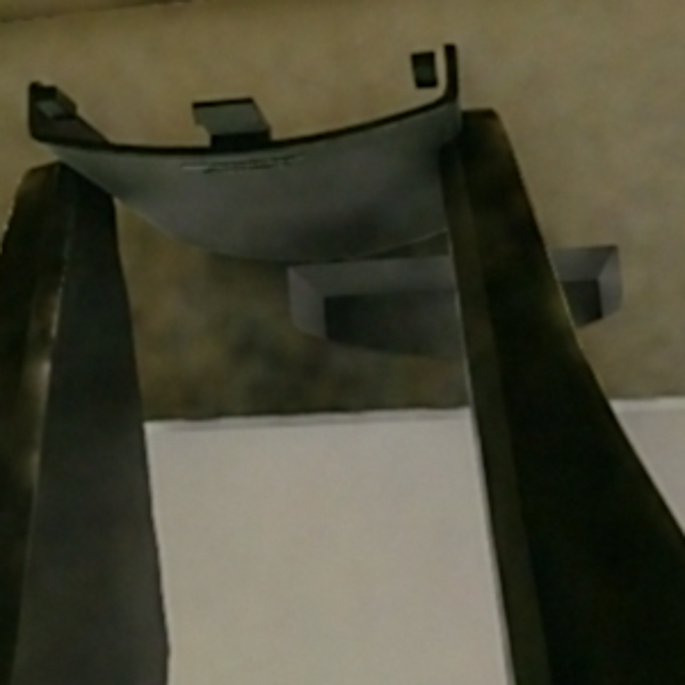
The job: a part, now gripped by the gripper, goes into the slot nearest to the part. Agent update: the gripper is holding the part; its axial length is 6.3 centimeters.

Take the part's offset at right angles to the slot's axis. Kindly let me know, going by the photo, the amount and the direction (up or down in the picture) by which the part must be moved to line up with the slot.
Down, 10 mm
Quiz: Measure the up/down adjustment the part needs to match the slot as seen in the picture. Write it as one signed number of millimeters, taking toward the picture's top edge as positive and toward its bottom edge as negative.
-10 mm
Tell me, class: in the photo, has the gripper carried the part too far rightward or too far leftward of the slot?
It has carried it too far leftward.
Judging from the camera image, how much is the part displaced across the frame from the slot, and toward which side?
17 mm toward the left
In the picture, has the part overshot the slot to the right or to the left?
It has overshot to the left.
